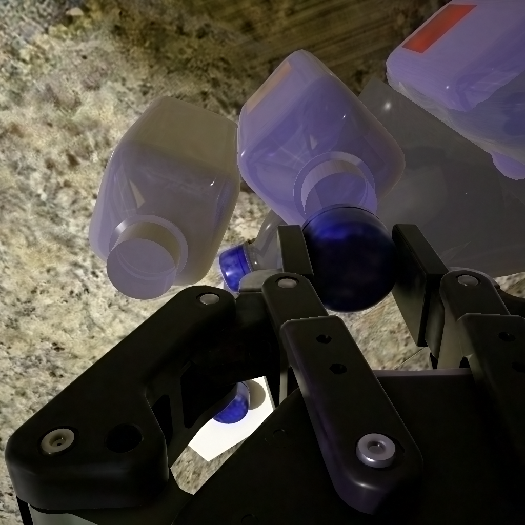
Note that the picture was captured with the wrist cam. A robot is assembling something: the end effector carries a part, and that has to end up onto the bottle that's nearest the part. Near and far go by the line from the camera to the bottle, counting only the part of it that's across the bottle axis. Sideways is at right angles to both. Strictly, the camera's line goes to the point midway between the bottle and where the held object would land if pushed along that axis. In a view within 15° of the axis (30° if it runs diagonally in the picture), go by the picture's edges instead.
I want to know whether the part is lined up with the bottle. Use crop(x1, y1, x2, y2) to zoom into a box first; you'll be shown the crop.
crop(220, 110, 420, 310)
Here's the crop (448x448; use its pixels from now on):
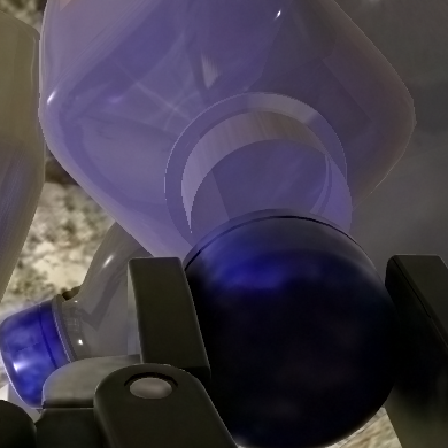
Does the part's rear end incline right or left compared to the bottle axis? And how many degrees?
0°
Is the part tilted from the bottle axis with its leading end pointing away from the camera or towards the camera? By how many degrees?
away, 1°
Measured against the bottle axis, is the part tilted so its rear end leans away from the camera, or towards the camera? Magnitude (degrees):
towards, 1°
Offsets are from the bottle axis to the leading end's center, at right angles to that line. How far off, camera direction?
3.8 mm too far from the camera.
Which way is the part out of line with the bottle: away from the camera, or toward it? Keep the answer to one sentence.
It is out of line away from the camera.
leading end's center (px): (272, 307)
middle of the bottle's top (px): (271, 217)
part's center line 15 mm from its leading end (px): (289, 352)
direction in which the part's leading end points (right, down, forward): [-0.02, -0.43, 0.90]
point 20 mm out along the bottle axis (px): (293, 266)
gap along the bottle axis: 22.1 mm
